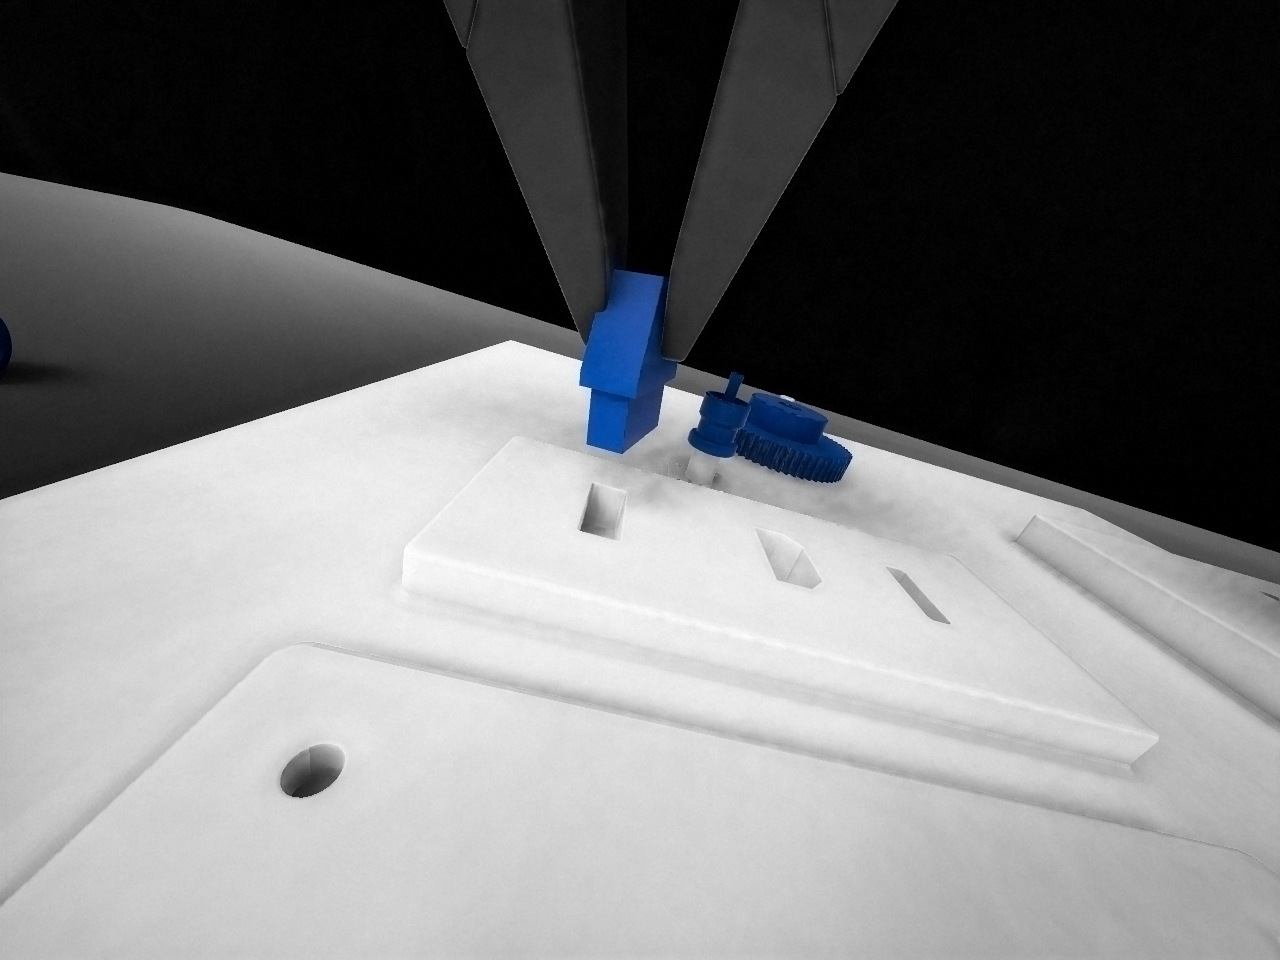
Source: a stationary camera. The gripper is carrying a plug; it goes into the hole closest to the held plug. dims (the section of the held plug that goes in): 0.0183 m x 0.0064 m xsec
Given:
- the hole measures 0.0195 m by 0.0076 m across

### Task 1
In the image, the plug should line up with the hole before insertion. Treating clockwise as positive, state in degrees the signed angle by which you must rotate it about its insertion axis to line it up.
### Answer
-18.4°
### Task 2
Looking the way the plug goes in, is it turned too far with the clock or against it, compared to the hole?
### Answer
With it
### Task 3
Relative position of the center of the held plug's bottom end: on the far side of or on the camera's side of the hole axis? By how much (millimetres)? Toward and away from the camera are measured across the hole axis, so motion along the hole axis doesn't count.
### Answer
2 mm to the far side
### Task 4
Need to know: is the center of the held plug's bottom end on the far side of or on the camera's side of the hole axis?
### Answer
far side
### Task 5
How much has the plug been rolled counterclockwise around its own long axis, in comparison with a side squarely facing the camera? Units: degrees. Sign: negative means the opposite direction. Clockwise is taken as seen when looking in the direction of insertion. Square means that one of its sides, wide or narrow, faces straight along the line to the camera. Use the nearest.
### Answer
-19.9
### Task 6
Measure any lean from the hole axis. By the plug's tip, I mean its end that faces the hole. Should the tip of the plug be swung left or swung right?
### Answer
It should be swung left.
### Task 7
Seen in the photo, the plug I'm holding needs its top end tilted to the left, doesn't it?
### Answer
No
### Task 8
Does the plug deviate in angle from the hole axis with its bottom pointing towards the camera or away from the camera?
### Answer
away
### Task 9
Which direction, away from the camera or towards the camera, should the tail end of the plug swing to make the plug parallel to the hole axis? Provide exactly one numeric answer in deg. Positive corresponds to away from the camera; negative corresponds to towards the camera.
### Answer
1.8
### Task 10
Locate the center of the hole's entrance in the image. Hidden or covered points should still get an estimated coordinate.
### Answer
(605, 508)
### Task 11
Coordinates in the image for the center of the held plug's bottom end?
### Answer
(625, 434)
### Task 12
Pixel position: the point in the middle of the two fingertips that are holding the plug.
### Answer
(631, 347)
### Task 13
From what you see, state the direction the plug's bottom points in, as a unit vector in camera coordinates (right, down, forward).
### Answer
[-0.14, 0.89, 0.43]
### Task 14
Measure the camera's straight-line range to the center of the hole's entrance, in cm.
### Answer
8.0 cm
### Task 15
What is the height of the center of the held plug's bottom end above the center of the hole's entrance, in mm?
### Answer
14
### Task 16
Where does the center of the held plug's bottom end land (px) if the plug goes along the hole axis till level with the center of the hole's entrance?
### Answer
(605, 502)
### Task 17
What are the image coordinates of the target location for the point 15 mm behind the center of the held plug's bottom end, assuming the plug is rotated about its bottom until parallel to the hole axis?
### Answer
(648, 351)
